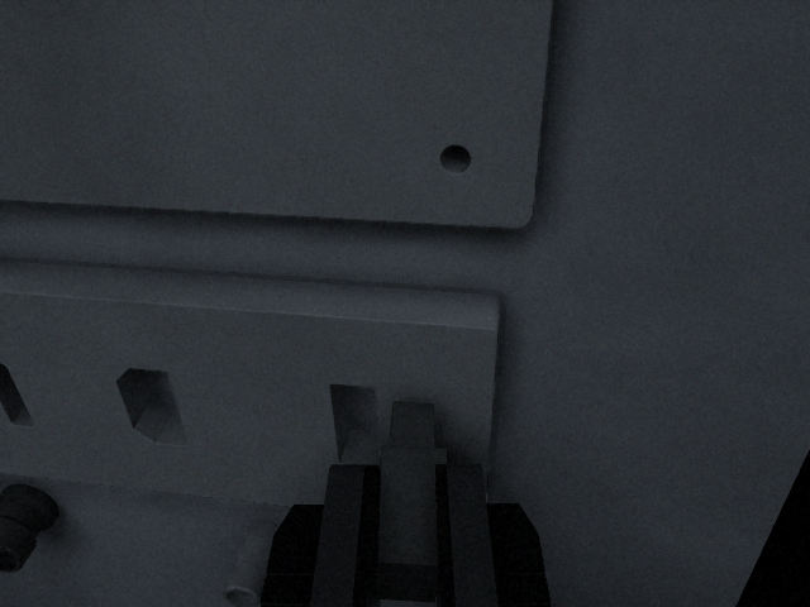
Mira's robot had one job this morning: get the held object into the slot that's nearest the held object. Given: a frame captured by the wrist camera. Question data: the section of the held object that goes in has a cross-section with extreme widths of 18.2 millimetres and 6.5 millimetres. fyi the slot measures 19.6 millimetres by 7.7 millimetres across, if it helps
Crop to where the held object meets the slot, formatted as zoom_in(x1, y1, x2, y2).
zoom_in(240, 247, 600, 607)
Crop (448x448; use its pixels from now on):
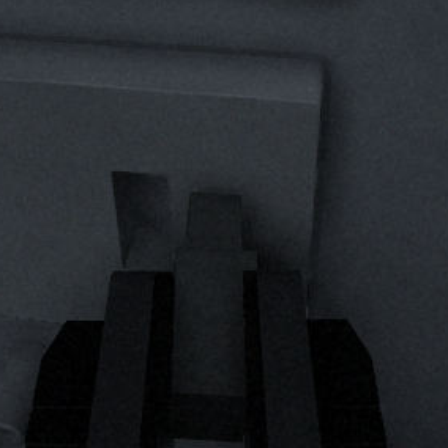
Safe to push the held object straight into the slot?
Not yet. Swing the held object's rear end 8° to the left, pivoting on its leading end. Roll it 7° anticlockwise, as seen from its rear end. Shift the held object 0.0090 m to the left and 0.0021 m away from the viewer. Then push it straight in.
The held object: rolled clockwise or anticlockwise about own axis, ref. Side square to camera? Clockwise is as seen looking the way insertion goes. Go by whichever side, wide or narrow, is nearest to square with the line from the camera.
Clockwise
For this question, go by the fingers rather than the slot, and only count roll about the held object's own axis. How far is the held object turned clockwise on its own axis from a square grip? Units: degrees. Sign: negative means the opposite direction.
6
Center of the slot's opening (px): (144, 226)
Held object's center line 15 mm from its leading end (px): (208, 336)
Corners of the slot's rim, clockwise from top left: (110, 171), (168, 176), (175, 276), (123, 270)
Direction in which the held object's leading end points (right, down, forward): [0.01, -0.62, 0.79]
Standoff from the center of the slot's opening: 0.0016 m
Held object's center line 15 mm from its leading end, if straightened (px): (190, 333)
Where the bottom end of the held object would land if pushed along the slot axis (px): (211, 231)
